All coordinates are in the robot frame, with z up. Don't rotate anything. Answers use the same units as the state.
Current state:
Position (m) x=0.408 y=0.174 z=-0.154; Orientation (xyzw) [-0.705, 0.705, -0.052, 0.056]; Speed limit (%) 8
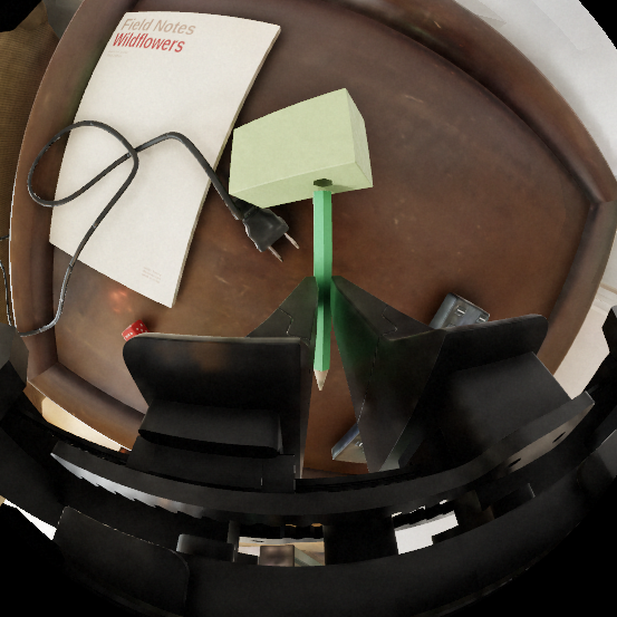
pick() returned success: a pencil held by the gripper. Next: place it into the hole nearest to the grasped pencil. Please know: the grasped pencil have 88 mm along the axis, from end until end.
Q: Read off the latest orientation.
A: [-0.705, 0.705, -0.052, 0.056]
